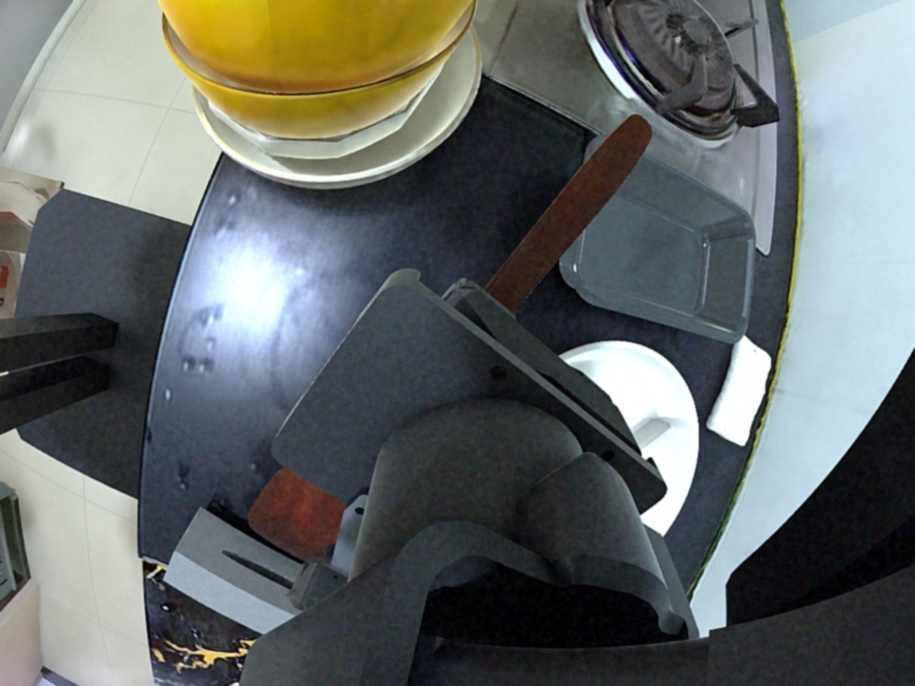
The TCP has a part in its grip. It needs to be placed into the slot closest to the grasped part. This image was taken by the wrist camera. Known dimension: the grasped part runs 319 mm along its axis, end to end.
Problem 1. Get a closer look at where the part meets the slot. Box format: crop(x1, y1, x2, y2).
crop(140, 156, 670, 686)
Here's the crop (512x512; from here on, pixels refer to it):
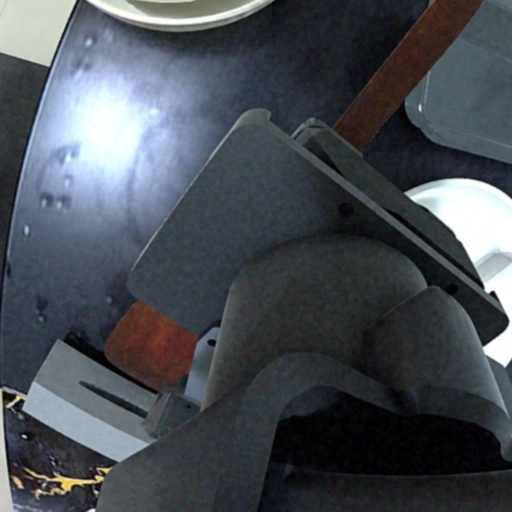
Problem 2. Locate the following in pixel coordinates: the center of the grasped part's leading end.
(146, 384)
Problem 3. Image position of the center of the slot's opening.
(131, 406)
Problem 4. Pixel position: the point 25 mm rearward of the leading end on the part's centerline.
(163, 364)
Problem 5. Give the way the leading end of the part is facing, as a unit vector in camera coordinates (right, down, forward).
[-0.63, 0.77, 0.14]
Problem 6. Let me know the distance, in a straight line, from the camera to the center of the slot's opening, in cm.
28.2 cm
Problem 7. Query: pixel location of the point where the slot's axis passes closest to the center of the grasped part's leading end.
(142, 394)
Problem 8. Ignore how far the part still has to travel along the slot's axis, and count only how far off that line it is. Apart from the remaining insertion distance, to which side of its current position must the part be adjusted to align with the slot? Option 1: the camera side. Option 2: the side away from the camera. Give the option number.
1
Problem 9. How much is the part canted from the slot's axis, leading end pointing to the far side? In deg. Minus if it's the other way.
-5
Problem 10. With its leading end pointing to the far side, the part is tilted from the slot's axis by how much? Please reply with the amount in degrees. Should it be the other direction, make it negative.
-5
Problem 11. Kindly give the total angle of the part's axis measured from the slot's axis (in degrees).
5
